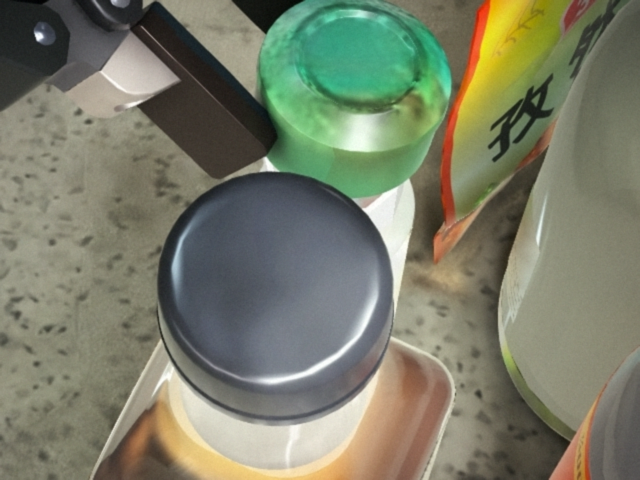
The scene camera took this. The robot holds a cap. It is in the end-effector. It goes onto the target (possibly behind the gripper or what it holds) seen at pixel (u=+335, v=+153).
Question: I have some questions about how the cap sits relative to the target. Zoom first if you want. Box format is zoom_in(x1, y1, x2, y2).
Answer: zoom_in(110, 0, 470, 360)
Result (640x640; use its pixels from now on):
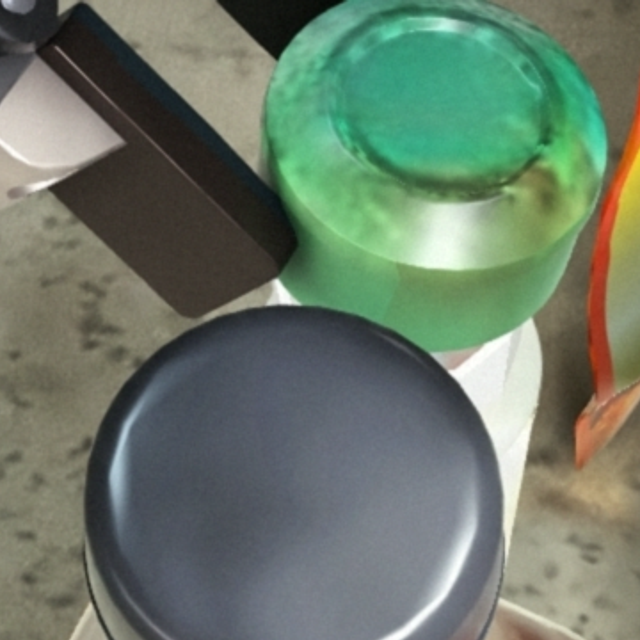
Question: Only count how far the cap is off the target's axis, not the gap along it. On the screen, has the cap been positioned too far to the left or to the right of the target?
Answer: It has been positioned too far to the right.
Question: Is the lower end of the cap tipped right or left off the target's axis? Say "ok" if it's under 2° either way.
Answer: Left
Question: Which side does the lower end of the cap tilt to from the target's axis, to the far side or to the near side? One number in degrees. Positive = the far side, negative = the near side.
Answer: -8
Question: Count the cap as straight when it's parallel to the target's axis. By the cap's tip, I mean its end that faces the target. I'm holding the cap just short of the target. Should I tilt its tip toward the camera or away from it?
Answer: Away from the camera.
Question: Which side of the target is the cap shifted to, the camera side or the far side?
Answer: The camera side, 6.4 mm.
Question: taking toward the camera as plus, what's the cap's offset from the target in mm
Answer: +6.4 mm
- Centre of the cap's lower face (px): (410, 217)
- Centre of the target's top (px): (400, 273)
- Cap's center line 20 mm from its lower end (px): (439, 120)
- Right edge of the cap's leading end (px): (569, 240)
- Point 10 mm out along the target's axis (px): (402, 238)
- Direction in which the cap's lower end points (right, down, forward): [-0.16, 0.50, 0.85]
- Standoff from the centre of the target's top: 28.5 mm
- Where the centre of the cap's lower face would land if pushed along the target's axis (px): (403, 317)
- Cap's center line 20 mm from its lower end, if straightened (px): (416, 137)
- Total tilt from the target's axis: 11°
